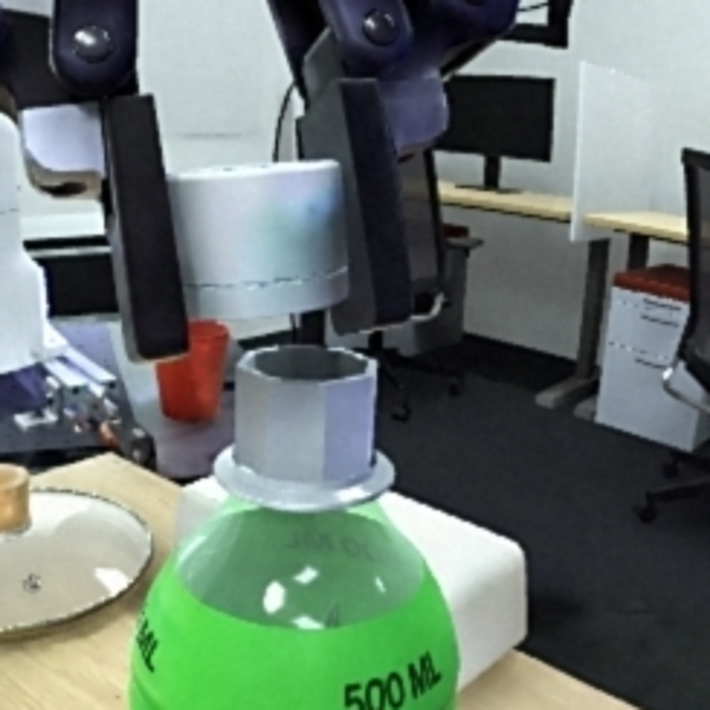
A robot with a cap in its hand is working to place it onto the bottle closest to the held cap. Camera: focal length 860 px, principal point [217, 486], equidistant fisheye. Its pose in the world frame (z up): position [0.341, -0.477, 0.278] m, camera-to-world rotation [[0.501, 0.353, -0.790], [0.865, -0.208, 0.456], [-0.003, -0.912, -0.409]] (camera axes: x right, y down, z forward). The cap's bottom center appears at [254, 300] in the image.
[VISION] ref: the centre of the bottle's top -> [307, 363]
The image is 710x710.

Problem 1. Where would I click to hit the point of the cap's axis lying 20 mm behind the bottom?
[243, 172]
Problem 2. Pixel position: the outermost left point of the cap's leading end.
[159, 307]
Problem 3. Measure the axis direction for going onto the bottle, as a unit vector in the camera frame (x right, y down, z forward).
[0.00, 0.91, 0.41]
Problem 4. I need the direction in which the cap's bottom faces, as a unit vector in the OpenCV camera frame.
[0.09, 0.92, 0.38]
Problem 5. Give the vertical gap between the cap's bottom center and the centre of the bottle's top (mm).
12.3 mm
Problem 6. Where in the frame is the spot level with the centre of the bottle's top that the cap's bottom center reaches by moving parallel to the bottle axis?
[253, 375]
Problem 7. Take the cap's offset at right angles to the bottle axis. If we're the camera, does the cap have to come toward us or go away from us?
away from us
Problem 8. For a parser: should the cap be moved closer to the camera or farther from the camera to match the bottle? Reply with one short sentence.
It should be moved farther from the camera.
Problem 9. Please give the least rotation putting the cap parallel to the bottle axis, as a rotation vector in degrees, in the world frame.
[-4, 4, 0]
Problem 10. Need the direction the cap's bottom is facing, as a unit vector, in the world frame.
[0.07, 0.06, -1.00]
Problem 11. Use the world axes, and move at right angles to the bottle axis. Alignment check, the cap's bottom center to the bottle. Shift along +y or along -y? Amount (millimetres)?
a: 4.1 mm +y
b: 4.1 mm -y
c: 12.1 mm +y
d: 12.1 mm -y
c
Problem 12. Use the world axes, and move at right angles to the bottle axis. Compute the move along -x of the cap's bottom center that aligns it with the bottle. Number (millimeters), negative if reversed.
1.9
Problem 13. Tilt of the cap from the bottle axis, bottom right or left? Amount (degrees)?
right, 5.1 degrees
